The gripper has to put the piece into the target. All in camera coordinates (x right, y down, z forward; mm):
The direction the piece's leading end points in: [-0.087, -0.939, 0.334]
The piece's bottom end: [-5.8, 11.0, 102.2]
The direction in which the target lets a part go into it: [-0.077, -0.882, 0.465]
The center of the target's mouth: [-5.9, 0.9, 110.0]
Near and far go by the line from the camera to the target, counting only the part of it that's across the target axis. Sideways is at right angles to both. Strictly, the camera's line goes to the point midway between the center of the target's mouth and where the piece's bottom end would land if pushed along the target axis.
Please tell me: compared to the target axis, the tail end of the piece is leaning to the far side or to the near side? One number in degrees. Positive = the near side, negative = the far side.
-8
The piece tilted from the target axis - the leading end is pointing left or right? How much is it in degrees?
1° left
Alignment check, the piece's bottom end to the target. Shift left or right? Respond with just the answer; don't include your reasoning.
right
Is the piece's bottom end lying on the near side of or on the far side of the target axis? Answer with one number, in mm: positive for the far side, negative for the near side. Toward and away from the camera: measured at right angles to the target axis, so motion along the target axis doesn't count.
-2.2
